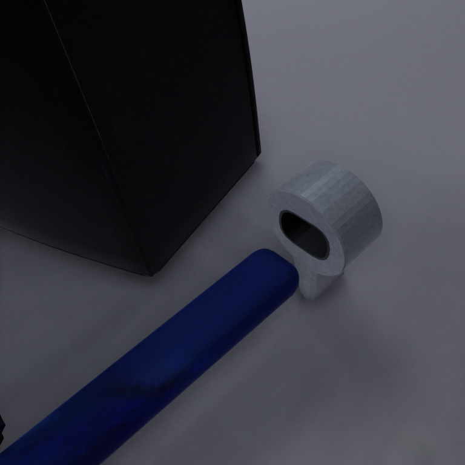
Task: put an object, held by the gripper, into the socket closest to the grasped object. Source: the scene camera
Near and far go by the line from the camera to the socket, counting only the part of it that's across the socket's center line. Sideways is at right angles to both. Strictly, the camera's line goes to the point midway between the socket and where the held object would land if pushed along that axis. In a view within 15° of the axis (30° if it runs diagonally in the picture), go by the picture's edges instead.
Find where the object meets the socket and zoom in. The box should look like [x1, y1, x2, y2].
[100, 110, 350, 360]
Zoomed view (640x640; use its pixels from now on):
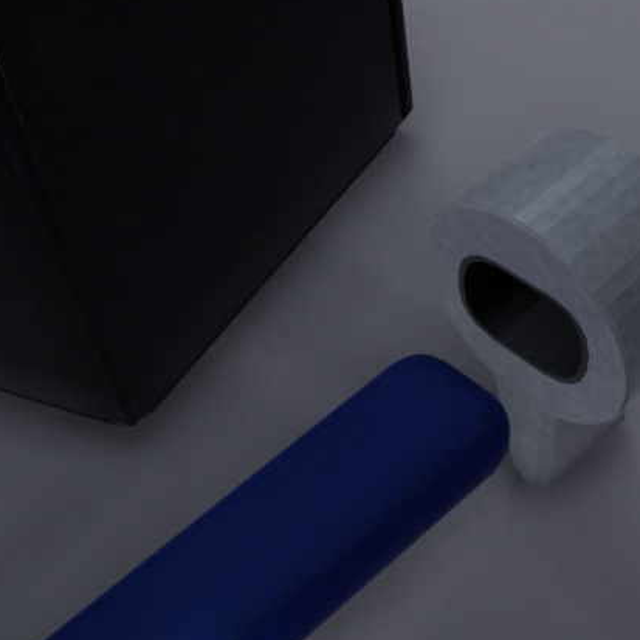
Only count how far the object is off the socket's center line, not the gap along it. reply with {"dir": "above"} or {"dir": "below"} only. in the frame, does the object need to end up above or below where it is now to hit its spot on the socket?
{"dir": "above"}
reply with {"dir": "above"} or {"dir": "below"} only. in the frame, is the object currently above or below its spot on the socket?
{"dir": "below"}
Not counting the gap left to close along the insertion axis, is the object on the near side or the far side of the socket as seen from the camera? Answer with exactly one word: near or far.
far
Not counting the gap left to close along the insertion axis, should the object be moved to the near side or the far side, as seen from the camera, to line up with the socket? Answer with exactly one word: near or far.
near
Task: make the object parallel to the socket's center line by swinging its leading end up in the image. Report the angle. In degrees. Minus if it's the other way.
+1
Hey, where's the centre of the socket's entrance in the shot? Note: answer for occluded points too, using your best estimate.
(520, 319)
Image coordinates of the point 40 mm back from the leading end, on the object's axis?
(228, 597)
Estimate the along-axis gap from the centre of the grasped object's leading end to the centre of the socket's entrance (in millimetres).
8.8 mm
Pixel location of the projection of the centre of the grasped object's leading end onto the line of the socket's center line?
(471, 361)
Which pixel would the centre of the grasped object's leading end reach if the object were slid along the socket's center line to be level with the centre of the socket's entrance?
(520, 351)
